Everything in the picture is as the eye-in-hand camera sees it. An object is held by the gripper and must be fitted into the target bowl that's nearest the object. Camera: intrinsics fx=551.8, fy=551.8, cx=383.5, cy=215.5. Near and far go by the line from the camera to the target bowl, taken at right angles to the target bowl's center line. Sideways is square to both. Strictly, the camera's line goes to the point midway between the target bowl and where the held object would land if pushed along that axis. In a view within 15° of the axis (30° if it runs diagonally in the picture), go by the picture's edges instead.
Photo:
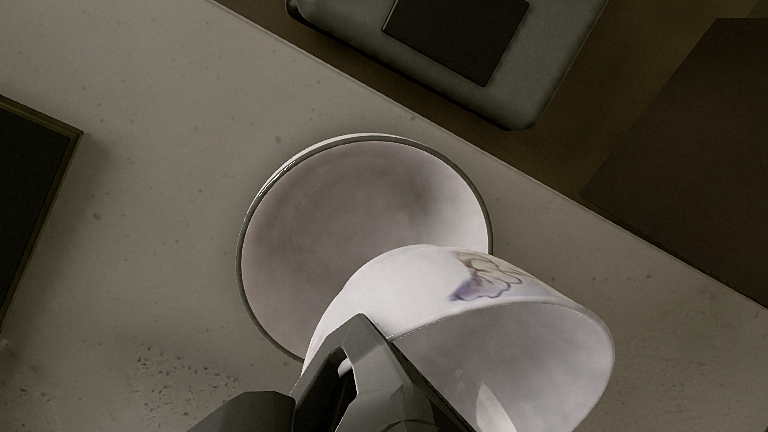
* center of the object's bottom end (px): (404, 297)
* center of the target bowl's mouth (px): (370, 265)
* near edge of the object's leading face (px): (384, 251)
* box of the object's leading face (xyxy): [336, 243, 469, 344]
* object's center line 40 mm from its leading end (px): (438, 376)
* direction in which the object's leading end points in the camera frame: [-0.28, -0.60, 0.75]
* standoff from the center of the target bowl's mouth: 12 mm
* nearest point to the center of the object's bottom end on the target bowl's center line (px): (375, 278)
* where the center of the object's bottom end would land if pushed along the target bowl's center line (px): (398, 283)
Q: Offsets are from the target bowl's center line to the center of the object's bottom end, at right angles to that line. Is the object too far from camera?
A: Yes
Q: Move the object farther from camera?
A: No
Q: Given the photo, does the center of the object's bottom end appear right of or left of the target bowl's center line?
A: right
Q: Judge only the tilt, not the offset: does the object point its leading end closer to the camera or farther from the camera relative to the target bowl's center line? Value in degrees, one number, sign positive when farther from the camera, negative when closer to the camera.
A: -18
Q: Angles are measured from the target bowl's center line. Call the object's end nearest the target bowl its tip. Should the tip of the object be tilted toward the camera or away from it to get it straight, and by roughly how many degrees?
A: Away from the camera, 18°
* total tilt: 18°
